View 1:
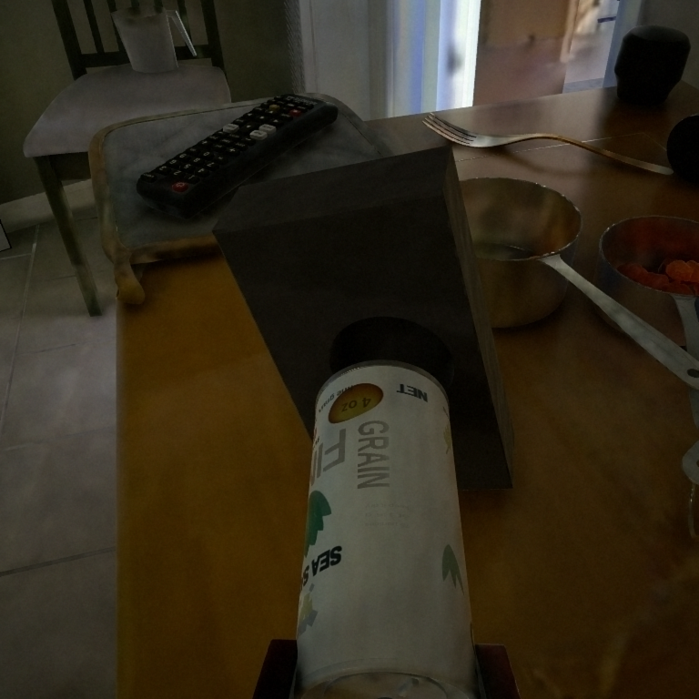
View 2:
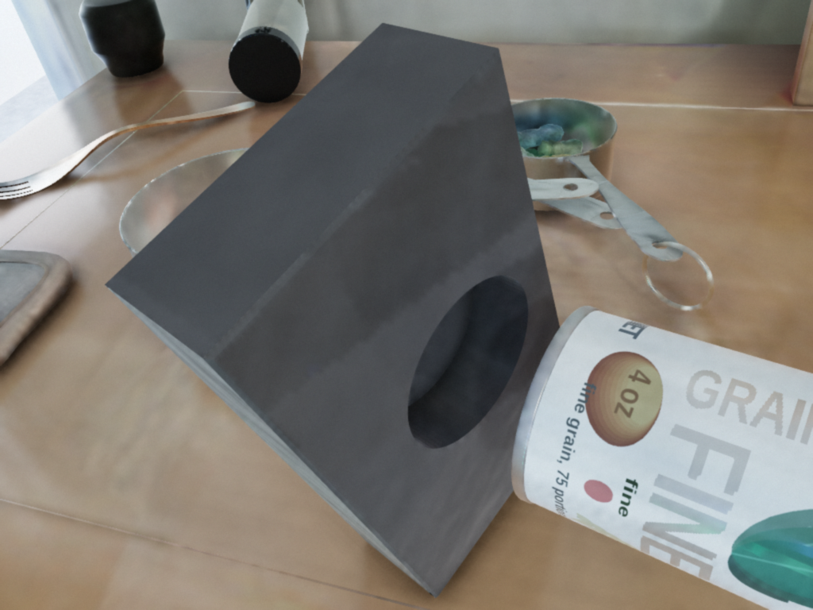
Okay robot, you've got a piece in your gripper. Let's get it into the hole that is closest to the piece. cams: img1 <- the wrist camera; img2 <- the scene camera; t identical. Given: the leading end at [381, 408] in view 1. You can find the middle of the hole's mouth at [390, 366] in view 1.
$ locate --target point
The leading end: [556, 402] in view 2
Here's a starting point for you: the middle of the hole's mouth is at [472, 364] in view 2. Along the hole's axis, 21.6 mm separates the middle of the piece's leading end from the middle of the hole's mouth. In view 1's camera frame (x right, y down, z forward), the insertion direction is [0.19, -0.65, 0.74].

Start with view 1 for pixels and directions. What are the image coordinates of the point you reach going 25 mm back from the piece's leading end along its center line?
[382, 471]

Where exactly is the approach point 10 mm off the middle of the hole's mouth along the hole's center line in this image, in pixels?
[386, 386]

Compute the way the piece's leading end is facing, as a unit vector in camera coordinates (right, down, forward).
[0.03, -0.65, 0.76]

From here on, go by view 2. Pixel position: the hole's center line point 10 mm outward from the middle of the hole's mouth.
[508, 384]

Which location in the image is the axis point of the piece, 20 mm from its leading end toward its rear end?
[654, 438]

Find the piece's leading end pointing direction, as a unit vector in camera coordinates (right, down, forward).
[-0.83, -0.28, 0.48]

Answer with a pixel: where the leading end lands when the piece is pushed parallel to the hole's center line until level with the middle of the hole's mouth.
[473, 357]

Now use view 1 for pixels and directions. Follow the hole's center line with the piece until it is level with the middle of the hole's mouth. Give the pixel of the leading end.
[392, 362]

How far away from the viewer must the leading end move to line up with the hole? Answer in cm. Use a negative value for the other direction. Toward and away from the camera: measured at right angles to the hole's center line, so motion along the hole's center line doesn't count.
0.18

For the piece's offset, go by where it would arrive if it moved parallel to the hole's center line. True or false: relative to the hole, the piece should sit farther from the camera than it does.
True

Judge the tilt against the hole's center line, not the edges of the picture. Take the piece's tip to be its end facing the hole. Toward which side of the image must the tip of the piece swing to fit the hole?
Right

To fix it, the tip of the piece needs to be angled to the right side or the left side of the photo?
It needs to be angled to the right side.

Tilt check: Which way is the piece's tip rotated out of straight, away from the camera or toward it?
The tip is rotated 2° away from the camera.

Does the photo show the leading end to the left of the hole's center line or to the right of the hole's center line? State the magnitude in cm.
Right, 0.02 cm
